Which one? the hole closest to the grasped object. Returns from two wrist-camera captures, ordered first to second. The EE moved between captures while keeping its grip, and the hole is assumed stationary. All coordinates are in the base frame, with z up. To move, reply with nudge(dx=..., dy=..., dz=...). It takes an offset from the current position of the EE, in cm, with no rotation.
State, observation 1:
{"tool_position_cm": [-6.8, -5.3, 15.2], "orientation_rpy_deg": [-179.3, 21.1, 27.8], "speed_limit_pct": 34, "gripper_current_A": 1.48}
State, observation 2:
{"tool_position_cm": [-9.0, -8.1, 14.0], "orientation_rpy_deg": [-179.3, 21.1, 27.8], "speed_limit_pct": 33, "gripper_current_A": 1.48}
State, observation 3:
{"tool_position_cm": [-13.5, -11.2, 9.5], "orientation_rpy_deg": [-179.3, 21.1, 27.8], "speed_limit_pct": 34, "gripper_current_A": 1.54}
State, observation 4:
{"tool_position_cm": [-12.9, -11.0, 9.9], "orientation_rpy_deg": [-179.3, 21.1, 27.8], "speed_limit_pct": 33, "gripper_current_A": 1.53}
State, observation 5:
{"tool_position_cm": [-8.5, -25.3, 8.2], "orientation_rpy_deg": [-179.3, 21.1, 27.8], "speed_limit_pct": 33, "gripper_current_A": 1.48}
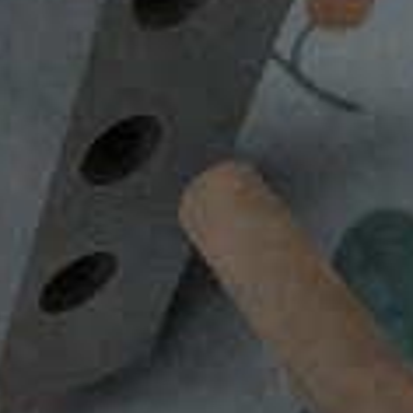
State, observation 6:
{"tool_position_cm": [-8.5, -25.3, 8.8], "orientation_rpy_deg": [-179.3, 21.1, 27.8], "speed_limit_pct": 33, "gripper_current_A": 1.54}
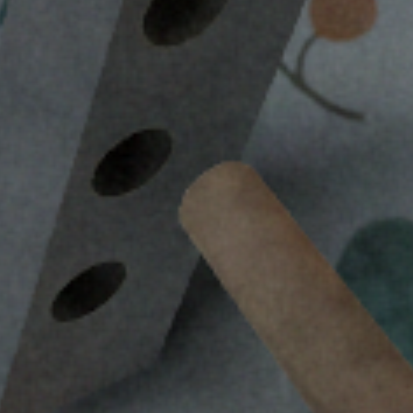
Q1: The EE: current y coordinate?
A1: -25.3 cm
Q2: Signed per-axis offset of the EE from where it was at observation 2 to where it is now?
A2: [0.5, -17.2, -5.2]
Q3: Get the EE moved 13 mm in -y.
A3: nudge(dx=0.0, dy=-1.3, dz=0.0)
